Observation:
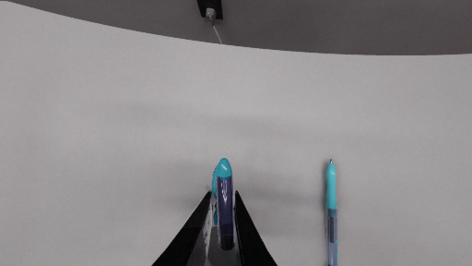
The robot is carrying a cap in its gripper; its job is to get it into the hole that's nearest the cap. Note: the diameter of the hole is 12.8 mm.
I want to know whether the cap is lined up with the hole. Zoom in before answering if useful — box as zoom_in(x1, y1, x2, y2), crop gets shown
zoom_in(180, 166, 280, 266)
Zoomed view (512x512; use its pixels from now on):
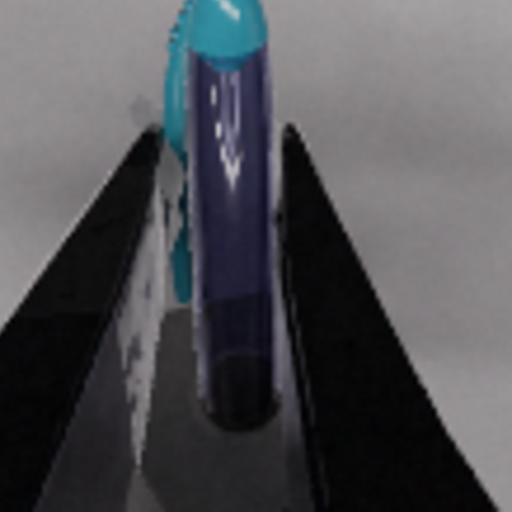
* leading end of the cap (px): (239, 383)
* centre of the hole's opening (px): (242, 390)
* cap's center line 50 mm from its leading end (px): (229, 79)
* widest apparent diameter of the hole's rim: 85 px
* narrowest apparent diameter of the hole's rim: 79 px
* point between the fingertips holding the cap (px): (224, 154)
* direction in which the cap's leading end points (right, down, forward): [0.01, 0.97, 0.23]
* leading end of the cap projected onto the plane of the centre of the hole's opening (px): (239, 407)
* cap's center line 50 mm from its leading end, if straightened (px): (235, 67)

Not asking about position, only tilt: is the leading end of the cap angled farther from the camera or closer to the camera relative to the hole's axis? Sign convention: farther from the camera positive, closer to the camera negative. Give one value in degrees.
3.3

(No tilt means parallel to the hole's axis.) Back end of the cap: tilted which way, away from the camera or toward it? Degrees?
Toward the camera, 3.3°

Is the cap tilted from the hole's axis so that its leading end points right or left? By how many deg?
right, 0.8°

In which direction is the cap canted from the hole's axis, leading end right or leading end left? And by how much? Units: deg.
right, 0.8°

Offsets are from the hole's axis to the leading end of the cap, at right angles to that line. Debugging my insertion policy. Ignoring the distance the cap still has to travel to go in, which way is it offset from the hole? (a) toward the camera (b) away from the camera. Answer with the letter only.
a
